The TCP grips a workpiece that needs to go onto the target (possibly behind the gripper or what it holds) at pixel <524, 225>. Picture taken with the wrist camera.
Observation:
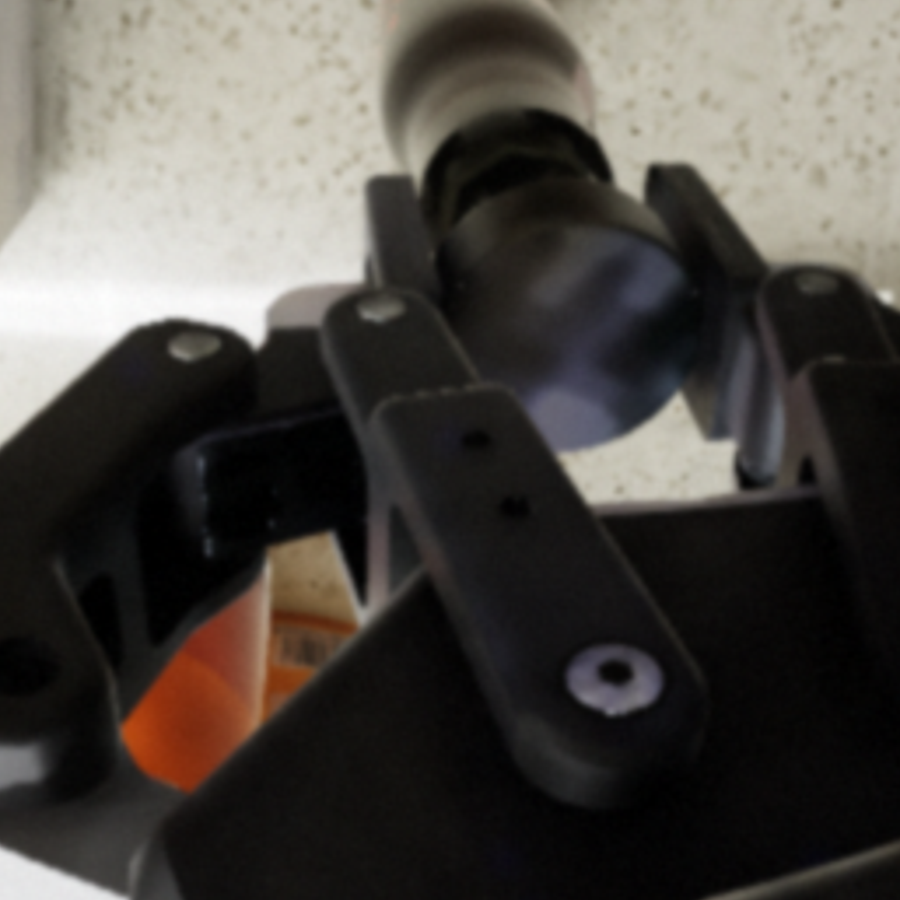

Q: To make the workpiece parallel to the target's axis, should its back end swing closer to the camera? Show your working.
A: If it were straight, the workpiece would be seen about 25° from end-on
It's seen about 33° from end-on
Its back end leans 33 - 25 = 8° farther from the camera, so its leading end points closer to the camera
Final answer: yes

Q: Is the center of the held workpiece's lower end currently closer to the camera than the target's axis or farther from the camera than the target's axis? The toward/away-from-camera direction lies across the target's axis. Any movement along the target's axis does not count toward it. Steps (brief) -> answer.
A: Leading end at (551, 292), target at (524, 225)
Gap along the axis ≈ 39.8 mm
Pushed straight on, it lands at (518, 188)
Its miss has a component of 37.0 px closer to the camera
Scale that way ≈ 6.07 px/mm
Offset = 37.0 / 6.07 = 6.1 mm
Final answer: closer

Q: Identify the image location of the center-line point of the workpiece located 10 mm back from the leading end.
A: (567, 336)

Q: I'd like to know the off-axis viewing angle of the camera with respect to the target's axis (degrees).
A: 22

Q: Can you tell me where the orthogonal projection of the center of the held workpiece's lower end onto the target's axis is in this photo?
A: (558, 336)
